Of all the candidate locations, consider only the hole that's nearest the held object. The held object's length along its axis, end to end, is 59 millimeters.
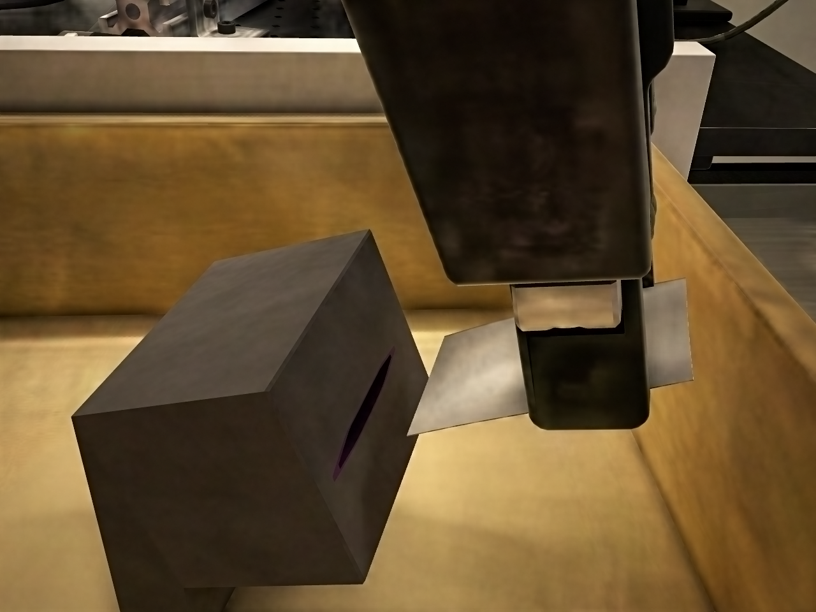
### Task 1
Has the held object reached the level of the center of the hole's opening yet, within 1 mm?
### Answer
no
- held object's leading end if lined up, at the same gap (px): (411, 401)
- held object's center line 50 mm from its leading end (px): (646, 330)

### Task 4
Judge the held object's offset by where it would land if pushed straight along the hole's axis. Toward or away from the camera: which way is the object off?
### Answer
Away from the camera

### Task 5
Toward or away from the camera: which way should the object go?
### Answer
Toward the camera
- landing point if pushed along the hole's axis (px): (382, 388)
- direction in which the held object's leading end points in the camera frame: [-0.89, 0.25, 0.39]
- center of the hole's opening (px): (367, 406)

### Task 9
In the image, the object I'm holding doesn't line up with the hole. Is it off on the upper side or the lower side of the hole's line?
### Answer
upper
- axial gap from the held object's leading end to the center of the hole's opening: 10.8 mm
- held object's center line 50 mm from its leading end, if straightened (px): (651, 355)
